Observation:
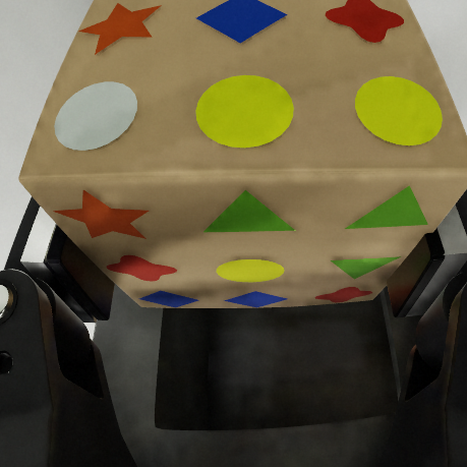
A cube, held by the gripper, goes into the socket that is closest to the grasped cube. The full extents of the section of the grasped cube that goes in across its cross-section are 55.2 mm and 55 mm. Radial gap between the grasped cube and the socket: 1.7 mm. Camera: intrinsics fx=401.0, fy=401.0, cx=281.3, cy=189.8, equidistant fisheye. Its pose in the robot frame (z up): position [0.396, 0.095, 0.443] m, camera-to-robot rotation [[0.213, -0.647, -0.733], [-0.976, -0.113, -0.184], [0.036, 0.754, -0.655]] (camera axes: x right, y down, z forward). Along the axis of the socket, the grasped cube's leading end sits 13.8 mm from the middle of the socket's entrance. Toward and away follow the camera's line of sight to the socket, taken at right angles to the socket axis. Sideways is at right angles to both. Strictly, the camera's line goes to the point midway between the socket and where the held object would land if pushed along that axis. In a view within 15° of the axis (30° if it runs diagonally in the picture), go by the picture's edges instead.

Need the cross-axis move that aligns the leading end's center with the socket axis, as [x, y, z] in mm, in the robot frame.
[-0.9, 1.9, 22.9]
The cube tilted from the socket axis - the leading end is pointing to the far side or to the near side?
Far side
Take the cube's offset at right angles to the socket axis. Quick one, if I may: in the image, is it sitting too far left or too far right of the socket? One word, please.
right
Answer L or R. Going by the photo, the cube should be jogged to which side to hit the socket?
L
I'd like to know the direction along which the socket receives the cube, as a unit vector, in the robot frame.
[-0.89, -0.45, 0.00]
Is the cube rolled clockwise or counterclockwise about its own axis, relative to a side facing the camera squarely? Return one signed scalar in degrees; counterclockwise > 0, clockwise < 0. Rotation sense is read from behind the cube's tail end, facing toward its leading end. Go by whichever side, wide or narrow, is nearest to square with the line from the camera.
-4
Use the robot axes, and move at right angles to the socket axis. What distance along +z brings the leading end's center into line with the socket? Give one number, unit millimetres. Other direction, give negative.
22.9
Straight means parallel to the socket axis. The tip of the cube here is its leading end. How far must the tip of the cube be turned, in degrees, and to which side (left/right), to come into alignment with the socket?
8 degrees, right
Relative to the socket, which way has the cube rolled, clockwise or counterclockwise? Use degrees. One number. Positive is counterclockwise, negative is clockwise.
-1
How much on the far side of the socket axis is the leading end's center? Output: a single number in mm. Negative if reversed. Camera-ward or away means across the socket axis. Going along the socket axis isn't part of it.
19.9
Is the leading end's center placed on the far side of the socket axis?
Yes
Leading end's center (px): (256, 203)
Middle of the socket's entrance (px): (265, 310)
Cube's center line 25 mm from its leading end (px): (250, 142)
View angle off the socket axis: 28°
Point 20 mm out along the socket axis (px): (238, 273)
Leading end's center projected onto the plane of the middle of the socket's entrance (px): (271, 233)
